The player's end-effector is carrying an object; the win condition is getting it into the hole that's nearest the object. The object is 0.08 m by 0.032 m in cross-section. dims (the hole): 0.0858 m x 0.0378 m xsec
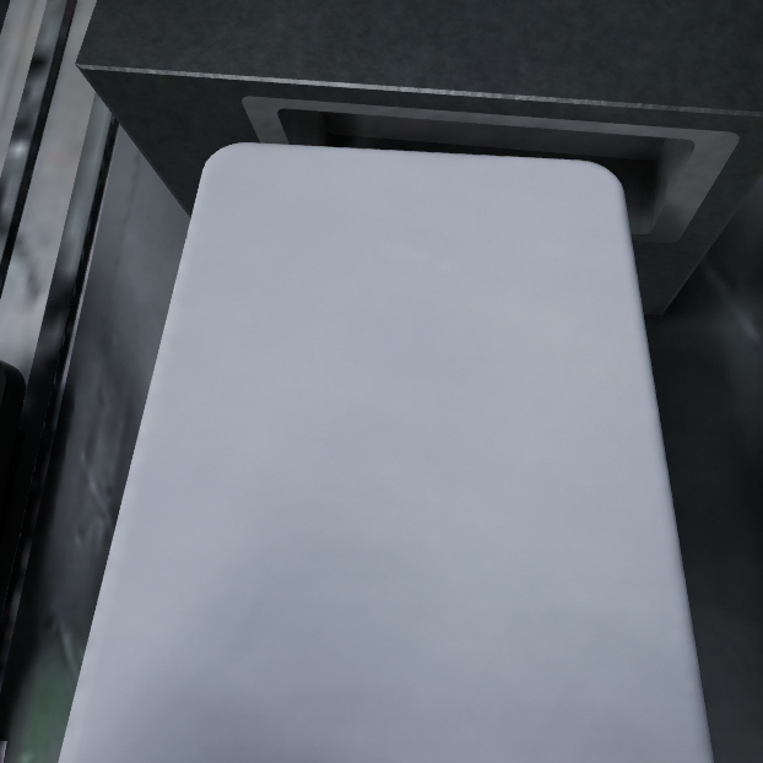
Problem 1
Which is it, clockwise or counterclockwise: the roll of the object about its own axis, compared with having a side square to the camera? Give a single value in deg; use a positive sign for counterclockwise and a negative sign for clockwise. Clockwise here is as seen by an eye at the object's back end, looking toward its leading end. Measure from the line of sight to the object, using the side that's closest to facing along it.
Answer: -1

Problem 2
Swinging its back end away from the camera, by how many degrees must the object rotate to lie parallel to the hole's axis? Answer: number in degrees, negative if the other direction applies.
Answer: 14

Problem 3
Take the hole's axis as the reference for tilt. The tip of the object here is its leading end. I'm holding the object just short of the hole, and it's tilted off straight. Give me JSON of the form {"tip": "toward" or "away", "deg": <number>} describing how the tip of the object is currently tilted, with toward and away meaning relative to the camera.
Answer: {"tip": "away", "deg": 14}

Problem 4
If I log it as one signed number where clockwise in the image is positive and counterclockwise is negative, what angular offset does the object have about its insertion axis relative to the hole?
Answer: 6°

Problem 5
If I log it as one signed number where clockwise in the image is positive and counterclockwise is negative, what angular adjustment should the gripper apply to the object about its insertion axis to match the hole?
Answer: -6°

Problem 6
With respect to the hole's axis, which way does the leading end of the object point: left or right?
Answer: Left

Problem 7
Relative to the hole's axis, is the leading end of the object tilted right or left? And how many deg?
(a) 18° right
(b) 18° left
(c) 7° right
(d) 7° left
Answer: d

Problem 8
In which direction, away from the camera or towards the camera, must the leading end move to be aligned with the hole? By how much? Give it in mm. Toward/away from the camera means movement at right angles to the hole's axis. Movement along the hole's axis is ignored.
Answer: Away, 8.1 mm

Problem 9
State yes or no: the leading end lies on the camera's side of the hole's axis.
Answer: Yes
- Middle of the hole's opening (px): (475,175)
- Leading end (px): (409,205)
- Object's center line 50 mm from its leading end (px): (400,415)
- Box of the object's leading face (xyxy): [225, 137, 604, 263]
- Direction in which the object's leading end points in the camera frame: [0.05, -0.87, 0.48]
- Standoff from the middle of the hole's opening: 14.8 mm
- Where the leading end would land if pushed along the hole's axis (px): (421,145)
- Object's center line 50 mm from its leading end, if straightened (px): (367,433)
